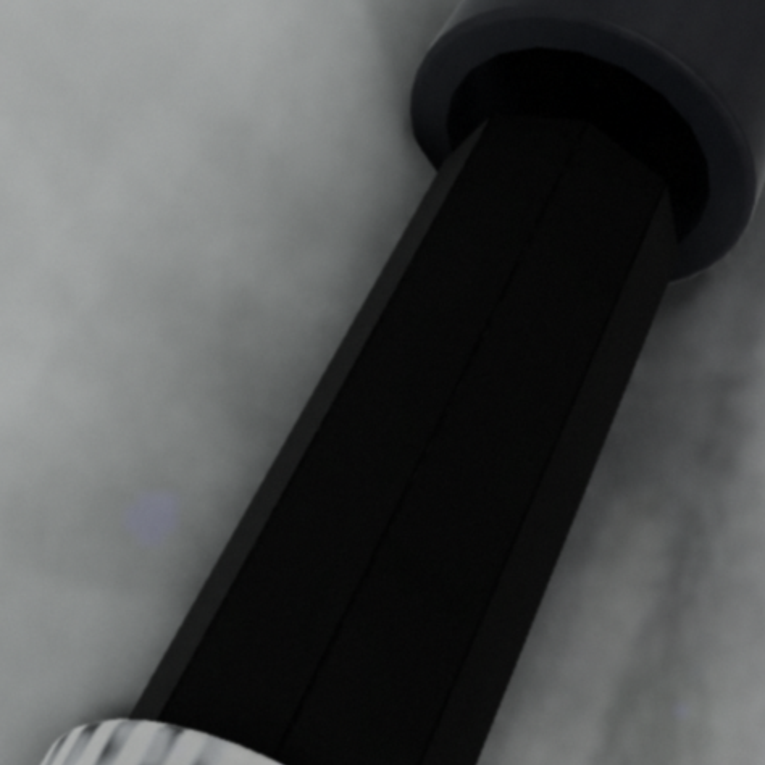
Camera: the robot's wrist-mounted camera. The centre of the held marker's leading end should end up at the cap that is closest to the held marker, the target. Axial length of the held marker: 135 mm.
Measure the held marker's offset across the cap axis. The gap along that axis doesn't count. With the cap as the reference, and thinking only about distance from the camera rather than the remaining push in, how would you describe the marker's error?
Further from the camera than the target
